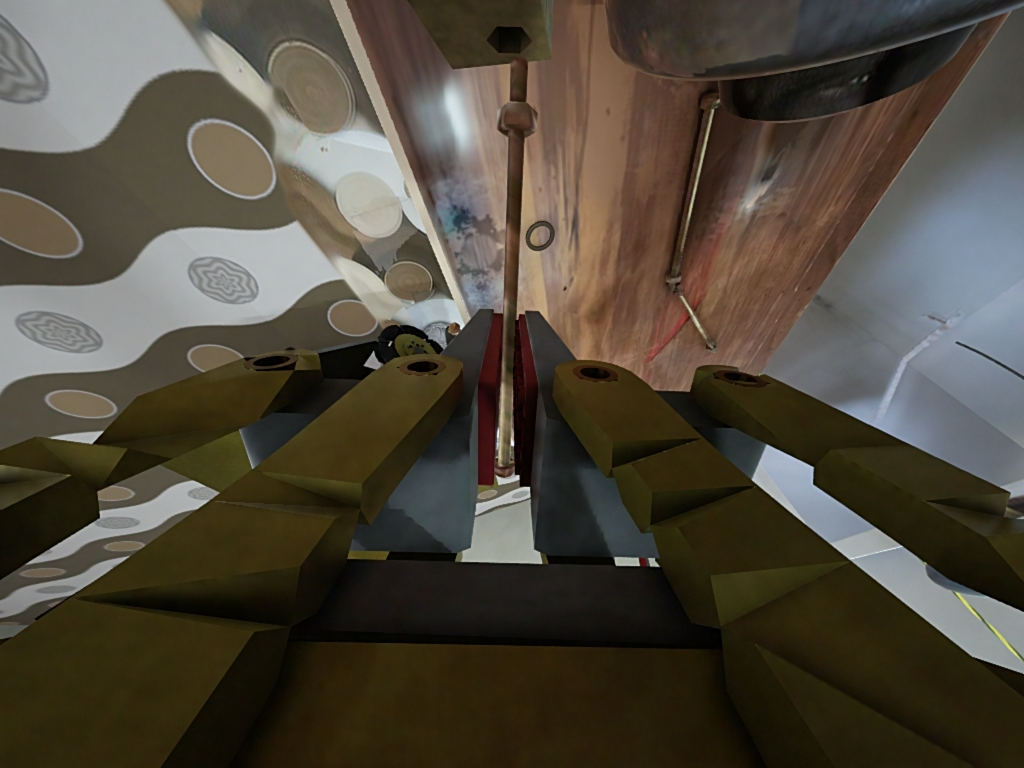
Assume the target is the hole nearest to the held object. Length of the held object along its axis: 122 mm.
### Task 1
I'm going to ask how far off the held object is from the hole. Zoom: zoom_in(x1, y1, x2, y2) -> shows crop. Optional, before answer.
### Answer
zoom_in(410, 0, 700, 290)
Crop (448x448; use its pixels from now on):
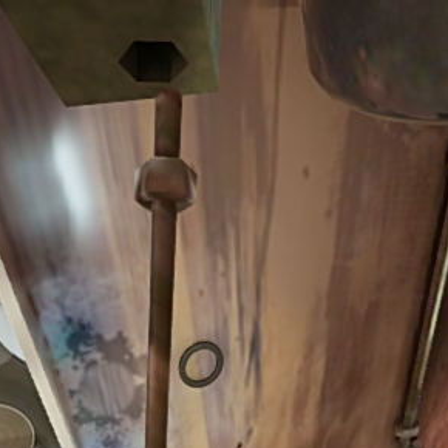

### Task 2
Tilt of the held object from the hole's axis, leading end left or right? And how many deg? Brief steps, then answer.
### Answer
Leading end at [168, 96]
50 mm back along its center line: [156, 416]
If it were straight, that would be at [161, 417]
The difference has a component of 5.2 px left
At about 5.08 px/mm, that's 5.2 / 5.08 = 1.0 mm
Its tail end leans asin(1.0 / 50) = 1° that way, so its leading end points right
Final answer: 1° right

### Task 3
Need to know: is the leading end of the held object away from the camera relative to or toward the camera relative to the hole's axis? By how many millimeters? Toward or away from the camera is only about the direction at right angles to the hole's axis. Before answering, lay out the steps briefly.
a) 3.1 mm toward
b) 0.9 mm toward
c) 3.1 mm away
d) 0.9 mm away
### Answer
Leading end at [168, 96], hole at [153, 62]
Gap along the axis ≈ 4.7 mm
Pushed straight in, it lands at [169, 59]
Its miss has a component of 3.7 px toward the camera
Scale that way ≈ 4.07 px/mm
Offset = 3.7 / 4.07 = 0.9 mm
Final answer: b

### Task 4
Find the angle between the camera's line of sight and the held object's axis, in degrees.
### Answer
65

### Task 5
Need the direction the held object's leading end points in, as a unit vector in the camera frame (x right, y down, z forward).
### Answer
[0.04, -0.95, -0.32]

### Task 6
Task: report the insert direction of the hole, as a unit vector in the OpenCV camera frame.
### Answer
[0.02, -0.95, -0.33]
